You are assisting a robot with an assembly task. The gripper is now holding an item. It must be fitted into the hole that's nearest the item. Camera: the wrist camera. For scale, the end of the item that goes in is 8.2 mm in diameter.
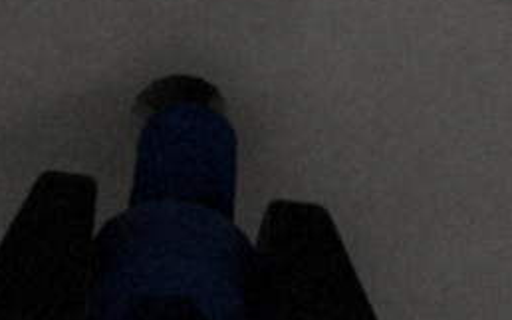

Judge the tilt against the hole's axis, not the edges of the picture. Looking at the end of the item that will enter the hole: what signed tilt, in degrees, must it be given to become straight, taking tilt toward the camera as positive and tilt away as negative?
-5°
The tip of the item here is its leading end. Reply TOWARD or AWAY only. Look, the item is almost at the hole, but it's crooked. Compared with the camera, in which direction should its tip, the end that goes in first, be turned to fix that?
AWAY
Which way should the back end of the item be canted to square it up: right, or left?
It should be canted right.
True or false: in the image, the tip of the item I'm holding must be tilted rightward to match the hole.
False
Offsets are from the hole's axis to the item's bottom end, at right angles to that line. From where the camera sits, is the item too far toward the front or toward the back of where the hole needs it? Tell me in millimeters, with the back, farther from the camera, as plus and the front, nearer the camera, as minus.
-2 mm
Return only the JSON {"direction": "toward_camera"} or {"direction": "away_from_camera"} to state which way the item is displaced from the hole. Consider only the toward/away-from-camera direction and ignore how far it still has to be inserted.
{"direction": "toward_camera"}
